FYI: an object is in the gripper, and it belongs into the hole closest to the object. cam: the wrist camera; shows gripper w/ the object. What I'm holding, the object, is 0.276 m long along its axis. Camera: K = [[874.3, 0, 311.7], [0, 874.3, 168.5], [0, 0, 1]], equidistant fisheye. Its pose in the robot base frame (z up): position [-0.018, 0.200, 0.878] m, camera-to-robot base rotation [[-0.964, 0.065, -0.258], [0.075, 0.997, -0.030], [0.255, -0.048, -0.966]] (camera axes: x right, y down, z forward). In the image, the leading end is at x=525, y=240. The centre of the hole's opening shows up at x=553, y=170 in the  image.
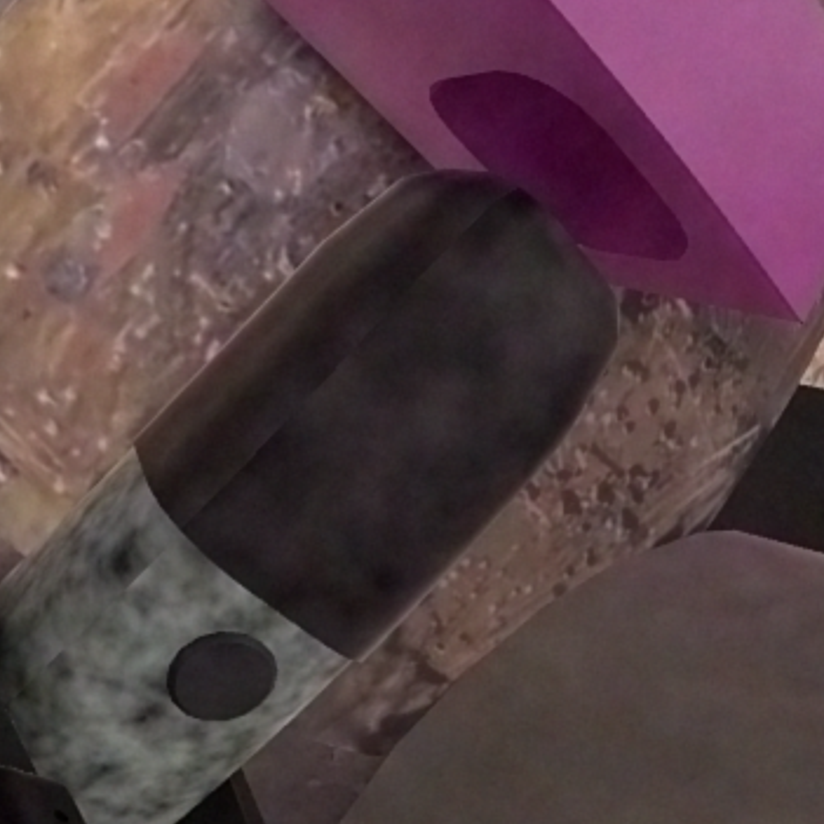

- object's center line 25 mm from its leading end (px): x=448, y=328
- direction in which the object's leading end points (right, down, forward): [0.68, -0.71, 0.20]
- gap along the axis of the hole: 20.1 mm
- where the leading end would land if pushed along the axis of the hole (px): x=577, y=168
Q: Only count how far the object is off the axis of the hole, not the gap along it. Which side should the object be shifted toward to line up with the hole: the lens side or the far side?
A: the far side
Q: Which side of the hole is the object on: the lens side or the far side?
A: the lens side
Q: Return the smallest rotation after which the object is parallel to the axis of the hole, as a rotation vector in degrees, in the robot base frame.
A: [1, -1, 3]
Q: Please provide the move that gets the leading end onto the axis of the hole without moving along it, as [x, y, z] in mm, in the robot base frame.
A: [0.1, -0.1, -10.0]
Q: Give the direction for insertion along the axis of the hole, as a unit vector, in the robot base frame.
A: [-0.71, -0.70, 0.00]
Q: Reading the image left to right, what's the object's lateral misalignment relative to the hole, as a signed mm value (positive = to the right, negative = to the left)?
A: +4.0 mm
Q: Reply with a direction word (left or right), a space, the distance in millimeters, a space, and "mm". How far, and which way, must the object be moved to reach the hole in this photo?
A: left 4.0 mm
